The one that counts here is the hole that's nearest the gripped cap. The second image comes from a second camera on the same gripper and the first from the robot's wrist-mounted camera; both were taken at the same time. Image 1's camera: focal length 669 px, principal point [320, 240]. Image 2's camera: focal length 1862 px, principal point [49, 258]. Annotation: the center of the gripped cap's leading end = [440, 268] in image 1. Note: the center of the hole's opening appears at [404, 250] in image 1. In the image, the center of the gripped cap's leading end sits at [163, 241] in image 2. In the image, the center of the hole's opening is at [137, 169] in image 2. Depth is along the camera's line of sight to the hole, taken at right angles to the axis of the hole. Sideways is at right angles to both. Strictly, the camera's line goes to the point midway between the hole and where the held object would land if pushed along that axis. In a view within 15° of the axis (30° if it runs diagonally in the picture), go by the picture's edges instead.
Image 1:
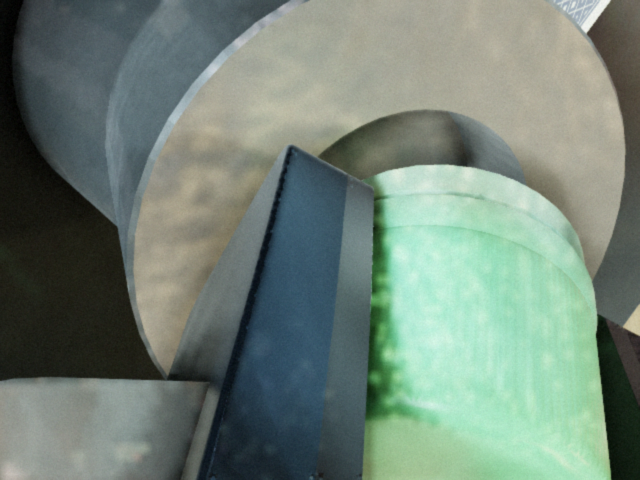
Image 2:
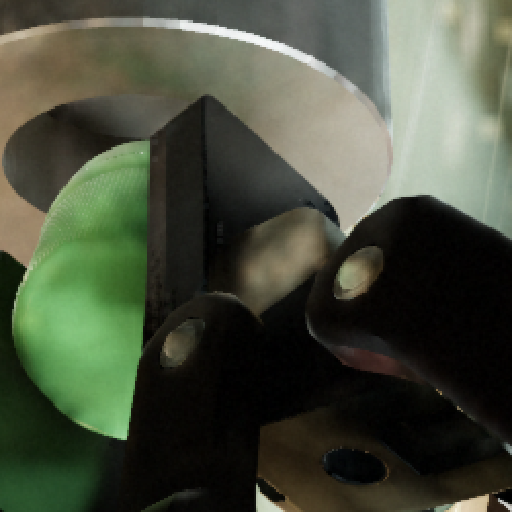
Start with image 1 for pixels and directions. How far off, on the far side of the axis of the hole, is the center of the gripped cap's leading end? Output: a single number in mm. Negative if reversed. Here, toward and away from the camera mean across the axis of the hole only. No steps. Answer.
-3
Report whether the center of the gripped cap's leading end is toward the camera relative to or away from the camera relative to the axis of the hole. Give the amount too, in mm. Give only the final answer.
3 mm toward
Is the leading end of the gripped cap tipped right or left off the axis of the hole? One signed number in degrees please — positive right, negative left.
+34
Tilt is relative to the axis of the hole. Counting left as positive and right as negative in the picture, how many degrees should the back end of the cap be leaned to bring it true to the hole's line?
-34°
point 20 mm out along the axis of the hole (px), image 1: [508, 362]
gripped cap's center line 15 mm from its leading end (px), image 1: [428, 408]
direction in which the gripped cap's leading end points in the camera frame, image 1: [0.19, -0.70, 0.69]
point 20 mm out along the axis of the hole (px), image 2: [131, 327]
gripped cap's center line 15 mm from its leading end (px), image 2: [141, 306]
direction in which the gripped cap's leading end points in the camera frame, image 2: [0.20, -0.47, 0.86]
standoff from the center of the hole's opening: 9 mm
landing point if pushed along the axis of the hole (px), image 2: [165, 170]
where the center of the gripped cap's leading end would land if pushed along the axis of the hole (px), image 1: [399, 225]
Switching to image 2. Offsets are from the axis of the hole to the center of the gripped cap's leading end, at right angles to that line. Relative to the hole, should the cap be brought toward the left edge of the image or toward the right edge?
It should be brought toward the left edge.
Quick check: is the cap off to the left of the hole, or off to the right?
It's off to the right.
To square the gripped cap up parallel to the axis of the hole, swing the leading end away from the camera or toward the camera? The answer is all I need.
toward
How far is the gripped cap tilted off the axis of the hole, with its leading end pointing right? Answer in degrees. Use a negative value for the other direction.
+8
